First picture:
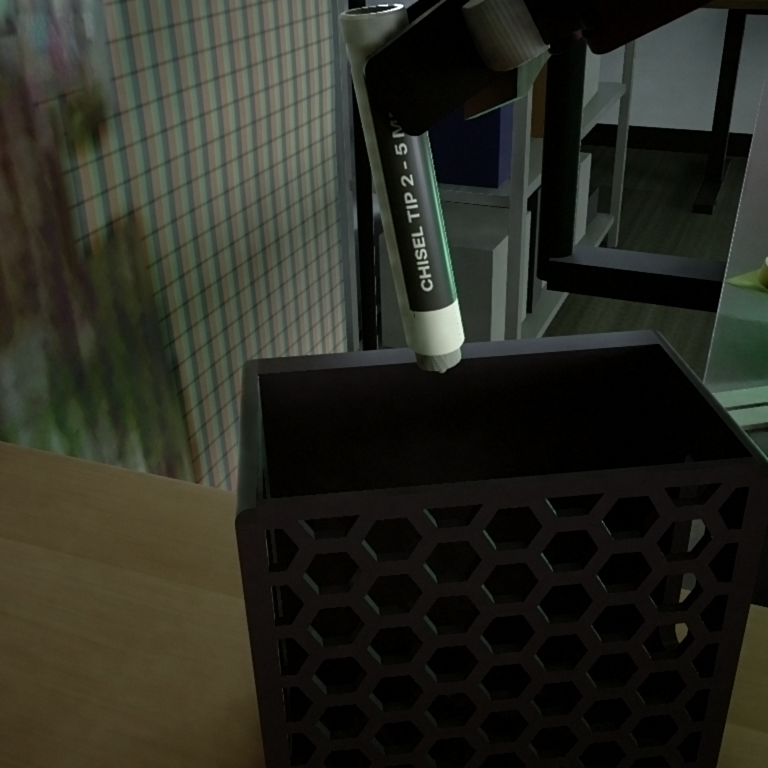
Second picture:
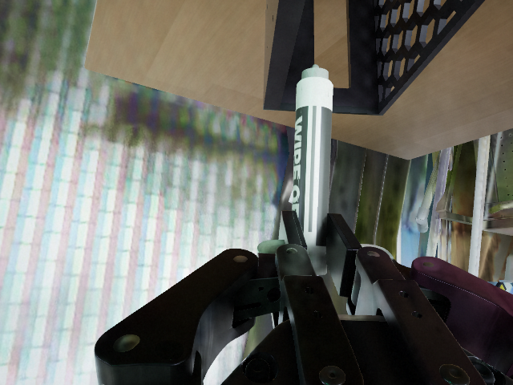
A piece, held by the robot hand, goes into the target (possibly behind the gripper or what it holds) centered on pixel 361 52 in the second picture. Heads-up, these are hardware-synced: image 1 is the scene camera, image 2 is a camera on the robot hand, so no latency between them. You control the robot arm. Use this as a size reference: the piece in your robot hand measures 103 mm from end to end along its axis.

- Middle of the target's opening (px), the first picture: [483, 411]
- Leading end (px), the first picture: [441, 372]
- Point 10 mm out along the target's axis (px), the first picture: [484, 380]
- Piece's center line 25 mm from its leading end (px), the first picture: [427, 295]
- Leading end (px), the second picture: [315, 64]
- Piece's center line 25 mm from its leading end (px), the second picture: [313, 114]
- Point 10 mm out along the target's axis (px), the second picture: [362, 71]
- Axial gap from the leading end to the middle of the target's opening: 2.3 mm
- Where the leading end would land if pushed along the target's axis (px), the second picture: [315, 60]
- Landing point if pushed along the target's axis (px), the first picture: [441, 379]
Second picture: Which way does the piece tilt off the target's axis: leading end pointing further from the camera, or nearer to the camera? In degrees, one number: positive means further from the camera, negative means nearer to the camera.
-9
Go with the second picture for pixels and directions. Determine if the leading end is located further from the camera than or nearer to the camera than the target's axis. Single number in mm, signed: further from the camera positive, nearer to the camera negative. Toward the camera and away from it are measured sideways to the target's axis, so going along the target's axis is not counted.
+2.5
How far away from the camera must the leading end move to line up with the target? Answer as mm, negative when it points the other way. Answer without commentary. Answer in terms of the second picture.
-2.5
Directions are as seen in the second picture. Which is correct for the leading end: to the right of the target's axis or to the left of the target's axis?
Left
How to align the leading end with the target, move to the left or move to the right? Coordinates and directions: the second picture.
Right
